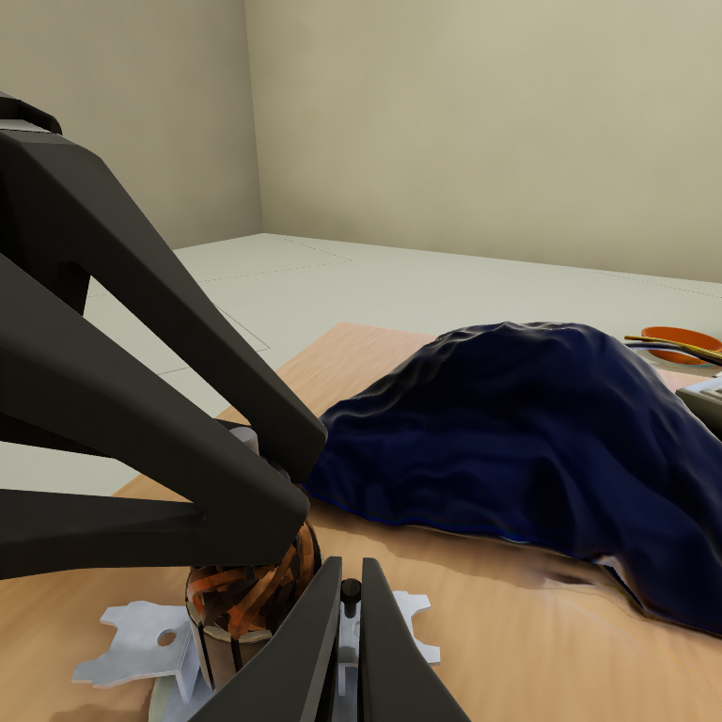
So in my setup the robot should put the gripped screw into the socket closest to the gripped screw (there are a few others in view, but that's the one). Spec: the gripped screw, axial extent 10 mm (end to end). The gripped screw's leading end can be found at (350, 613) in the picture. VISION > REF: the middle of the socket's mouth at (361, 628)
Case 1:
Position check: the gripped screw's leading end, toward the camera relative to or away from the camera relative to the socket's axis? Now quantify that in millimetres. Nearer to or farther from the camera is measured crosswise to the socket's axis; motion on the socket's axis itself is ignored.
1.6 mm toward
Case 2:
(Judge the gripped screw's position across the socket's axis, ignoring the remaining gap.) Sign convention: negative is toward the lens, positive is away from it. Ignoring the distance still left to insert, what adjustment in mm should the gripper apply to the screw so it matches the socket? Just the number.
1.6
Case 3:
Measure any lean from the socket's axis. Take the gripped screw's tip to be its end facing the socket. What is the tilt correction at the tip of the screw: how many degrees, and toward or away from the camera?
5.0° toward the camera
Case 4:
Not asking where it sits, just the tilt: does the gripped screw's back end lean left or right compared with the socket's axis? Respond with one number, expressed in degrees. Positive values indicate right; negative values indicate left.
0.9
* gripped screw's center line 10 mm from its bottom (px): (350, 586)
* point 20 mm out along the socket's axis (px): (362, 569)
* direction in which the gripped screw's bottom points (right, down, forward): [-0.02, 0.87, 0.50]
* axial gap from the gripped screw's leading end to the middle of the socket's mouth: 7.7 mm
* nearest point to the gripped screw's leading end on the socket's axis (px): (361, 607)
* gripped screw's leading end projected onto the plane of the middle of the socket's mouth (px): (350, 635)
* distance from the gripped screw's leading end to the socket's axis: 3.1 mm
